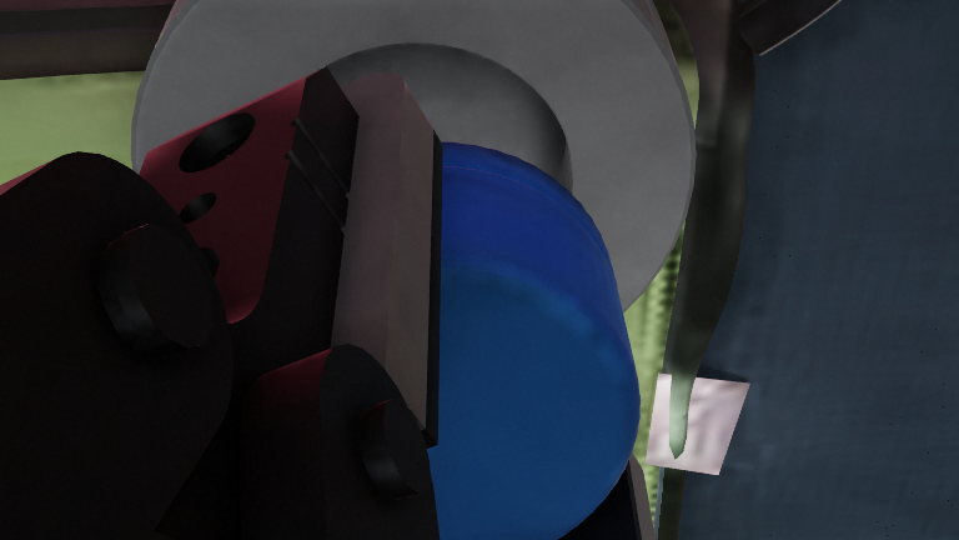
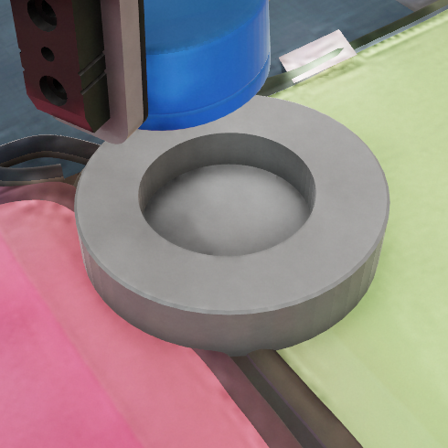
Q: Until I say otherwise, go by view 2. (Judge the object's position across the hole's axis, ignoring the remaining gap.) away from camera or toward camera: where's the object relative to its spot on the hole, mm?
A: toward camera, 5.3 mm

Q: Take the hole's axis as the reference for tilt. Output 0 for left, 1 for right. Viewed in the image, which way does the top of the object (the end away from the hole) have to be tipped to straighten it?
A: 1

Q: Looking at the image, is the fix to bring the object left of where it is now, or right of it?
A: The fix is to bring it right.

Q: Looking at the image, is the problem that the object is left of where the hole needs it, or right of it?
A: It's left of it.

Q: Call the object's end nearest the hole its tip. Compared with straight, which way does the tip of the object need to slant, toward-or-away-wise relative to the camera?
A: Away from the camera
